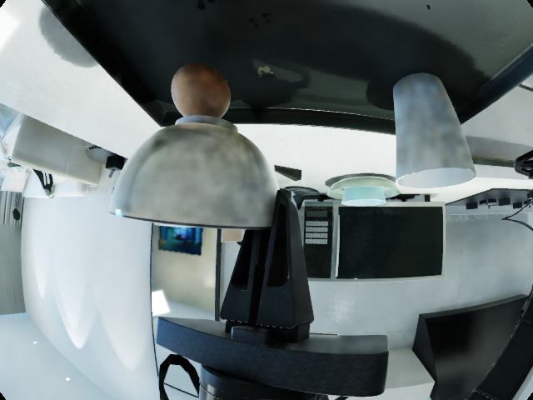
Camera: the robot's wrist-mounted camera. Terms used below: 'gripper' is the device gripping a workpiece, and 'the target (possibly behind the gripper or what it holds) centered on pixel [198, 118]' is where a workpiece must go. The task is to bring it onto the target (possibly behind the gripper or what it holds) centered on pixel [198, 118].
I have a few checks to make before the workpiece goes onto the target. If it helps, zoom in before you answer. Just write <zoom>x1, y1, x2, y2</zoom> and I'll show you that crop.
<zoom>150, 80, 300, 230</zoom>
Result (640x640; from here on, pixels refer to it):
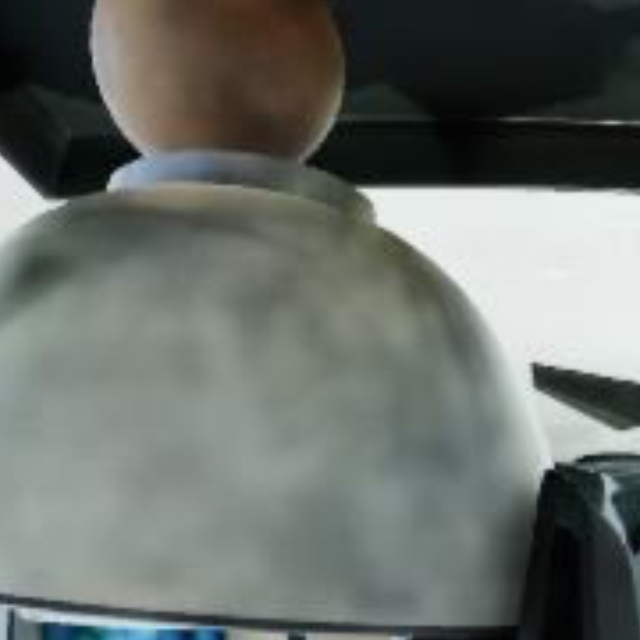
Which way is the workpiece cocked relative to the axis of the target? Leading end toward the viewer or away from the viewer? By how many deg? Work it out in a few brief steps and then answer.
If it were straight, the workpiece would be seen about 64° from end-on
It's seen about 70° from end-on
Its rear end leans 70 - 64 = 6° away from the viewer, so its leading end points toward the viewer
Answer: toward, 6°
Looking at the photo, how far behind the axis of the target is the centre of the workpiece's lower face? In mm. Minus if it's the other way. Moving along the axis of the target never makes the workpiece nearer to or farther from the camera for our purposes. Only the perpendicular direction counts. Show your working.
Leading end at (241, 204), target at (205, 165)
Gap along the axis ≈ 10.0 mm
Pushed straight on, it lands at (250, 153)
Its miss has a component of 18.7 px toward the viewer
Scale that way ≈ 2.71 px/mm
Offset = 18.7 / 2.71 = 6.9 mm
Answer: -6.9
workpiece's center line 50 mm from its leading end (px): (205, 507)
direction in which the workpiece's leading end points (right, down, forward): [0.08, -1.00, 0.05]
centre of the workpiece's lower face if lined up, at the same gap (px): (197, 216)
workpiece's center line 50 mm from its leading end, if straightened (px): (206, 504)
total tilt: 6°
